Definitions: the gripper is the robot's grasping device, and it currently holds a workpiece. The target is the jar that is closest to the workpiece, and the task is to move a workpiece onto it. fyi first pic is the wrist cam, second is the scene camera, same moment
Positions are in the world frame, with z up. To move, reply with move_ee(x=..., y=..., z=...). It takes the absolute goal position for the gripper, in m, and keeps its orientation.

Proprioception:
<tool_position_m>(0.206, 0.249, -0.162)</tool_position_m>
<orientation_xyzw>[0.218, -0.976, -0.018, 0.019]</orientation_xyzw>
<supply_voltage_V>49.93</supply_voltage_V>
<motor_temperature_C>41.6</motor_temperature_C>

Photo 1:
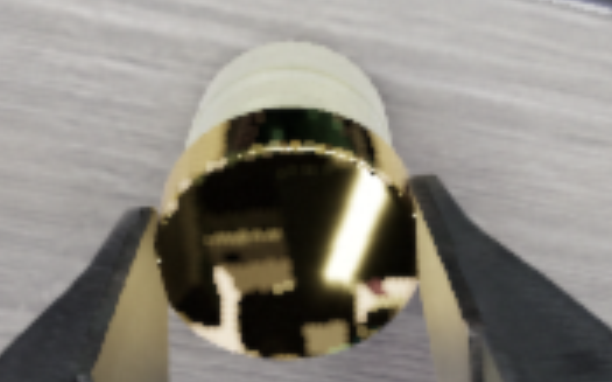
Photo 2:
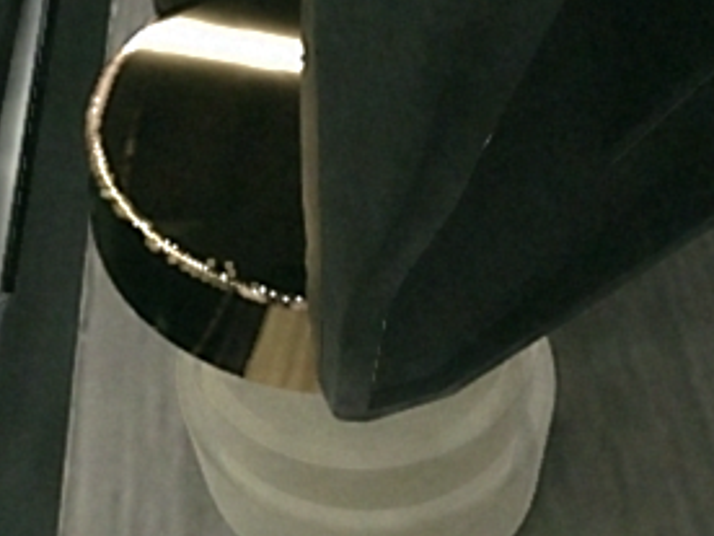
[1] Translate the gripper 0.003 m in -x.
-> move_ee(x=0.203, y=0.249, z=-0.162)
